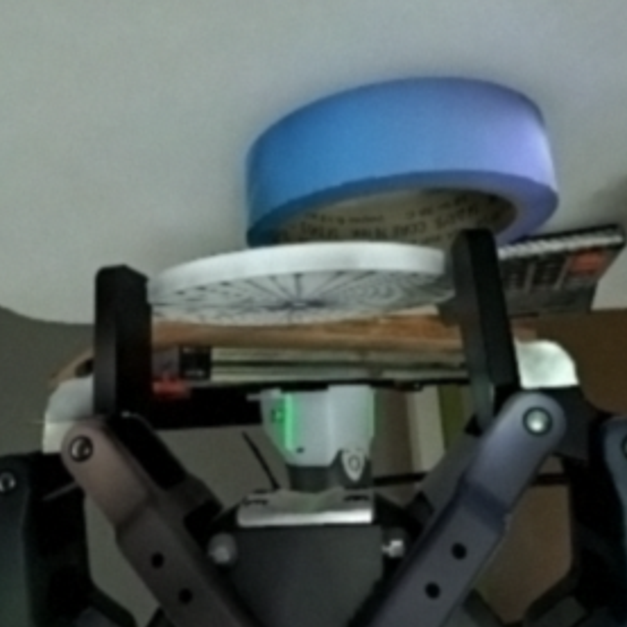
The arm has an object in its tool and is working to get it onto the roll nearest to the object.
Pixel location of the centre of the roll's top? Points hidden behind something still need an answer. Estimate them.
[393, 235]
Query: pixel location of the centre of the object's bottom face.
[302, 283]
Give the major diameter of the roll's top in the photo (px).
314 px
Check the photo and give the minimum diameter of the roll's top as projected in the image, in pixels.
93 px
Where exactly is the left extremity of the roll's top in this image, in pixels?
[248, 248]
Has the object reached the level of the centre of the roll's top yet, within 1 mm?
no
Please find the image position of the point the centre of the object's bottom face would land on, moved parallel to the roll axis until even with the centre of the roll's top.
[300, 245]
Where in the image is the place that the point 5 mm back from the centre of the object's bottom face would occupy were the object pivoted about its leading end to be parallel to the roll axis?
[303, 297]
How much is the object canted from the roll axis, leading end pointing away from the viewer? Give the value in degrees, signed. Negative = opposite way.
-1
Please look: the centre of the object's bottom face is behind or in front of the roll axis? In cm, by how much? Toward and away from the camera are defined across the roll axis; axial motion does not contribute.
Hard to tell from this view: probably between 0.4 cm in front and 0.6 cm behind. A closer look or another angle would help.
